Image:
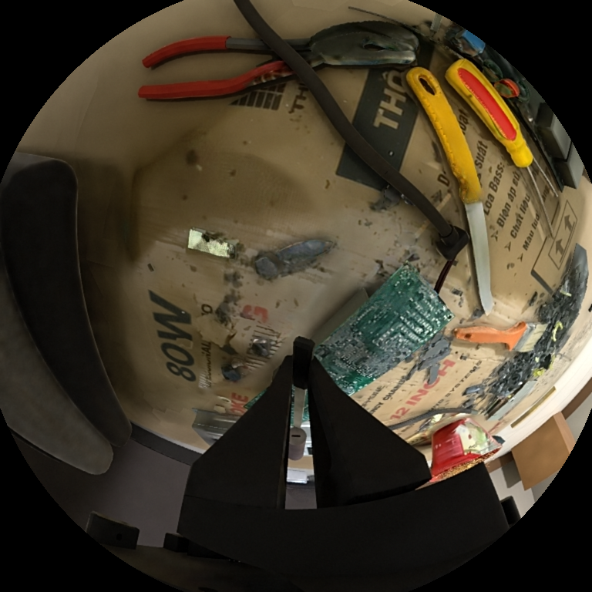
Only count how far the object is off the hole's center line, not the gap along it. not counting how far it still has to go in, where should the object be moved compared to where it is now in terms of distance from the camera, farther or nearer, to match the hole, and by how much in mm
nearer, 7.3 mm
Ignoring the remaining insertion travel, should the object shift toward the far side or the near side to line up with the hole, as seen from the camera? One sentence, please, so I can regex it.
It should shift toward the near side.
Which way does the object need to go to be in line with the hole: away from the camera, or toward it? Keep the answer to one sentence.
It needs to go toward the camera.
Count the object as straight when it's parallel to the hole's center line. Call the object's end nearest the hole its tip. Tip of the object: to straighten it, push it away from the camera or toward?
Toward
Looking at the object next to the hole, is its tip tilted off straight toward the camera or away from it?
Its tip is tilted off away from the camera.
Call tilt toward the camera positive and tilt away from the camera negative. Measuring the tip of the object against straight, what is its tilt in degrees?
-5°
